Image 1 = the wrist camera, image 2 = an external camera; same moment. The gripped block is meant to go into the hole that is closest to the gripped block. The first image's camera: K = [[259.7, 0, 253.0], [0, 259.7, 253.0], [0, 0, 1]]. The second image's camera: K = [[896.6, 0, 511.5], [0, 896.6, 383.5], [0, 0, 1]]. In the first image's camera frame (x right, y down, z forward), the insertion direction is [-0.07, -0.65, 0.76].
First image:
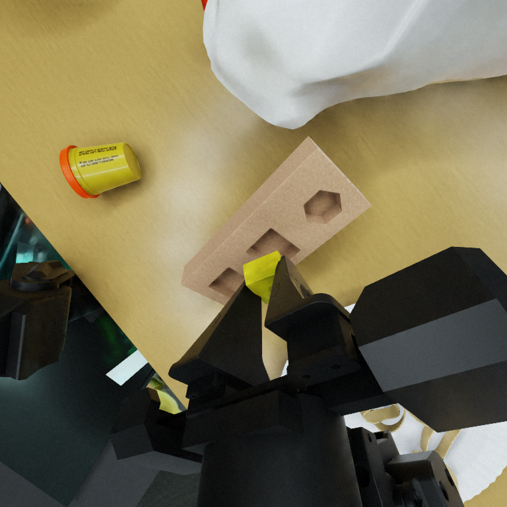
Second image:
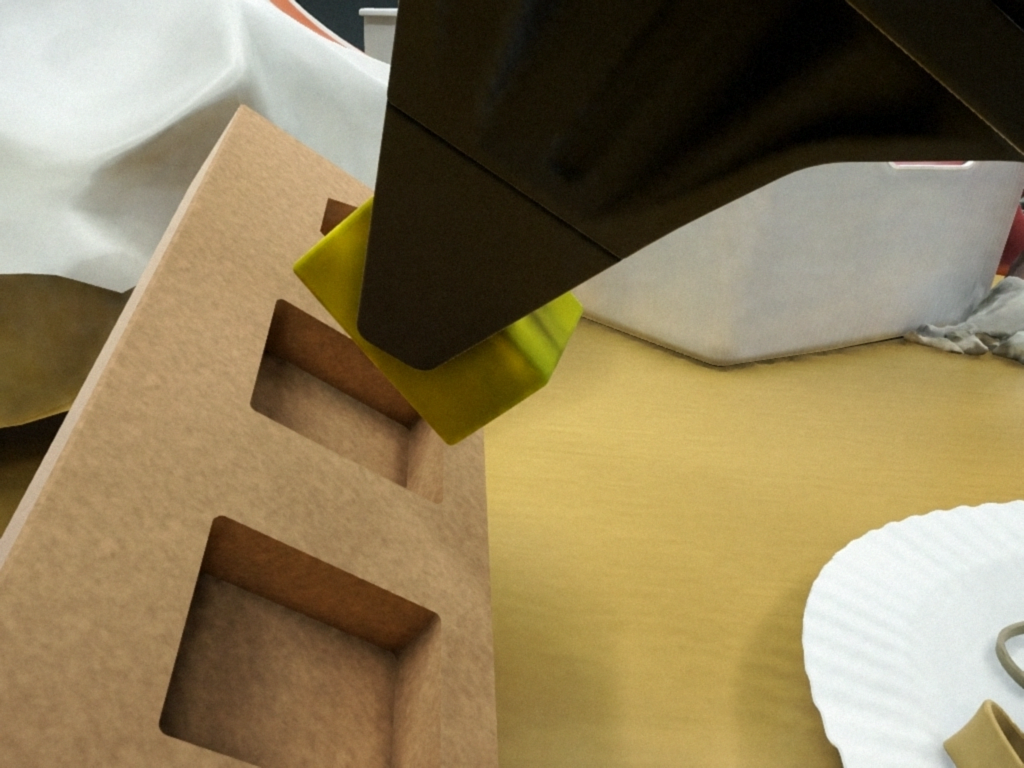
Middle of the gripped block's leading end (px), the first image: (268, 268)
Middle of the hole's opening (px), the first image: (273, 250)
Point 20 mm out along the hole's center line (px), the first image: (276, 268)
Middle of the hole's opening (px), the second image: (357, 398)
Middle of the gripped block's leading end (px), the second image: (405, 323)
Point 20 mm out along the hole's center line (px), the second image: (431, 313)
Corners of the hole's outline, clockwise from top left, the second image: (278, 296), (444, 392), (443, 507), (246, 406)
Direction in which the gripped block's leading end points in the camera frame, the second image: [-0.72, 0.51, 0.46]
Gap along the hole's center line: 18.8 mm
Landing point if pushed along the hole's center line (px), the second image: (335, 405)
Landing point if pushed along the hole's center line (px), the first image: (265, 252)
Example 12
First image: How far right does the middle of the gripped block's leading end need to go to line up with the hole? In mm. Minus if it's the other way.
5.8
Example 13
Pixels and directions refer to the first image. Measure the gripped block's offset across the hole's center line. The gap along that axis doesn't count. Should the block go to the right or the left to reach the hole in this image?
The right
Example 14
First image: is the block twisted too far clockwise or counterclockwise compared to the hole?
clockwise
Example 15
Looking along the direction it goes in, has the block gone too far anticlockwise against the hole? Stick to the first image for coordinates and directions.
No
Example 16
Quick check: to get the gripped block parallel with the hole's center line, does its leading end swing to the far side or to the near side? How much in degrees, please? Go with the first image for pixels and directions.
9 deg to the far side
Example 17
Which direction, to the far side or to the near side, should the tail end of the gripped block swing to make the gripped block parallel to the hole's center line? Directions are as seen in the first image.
Near side
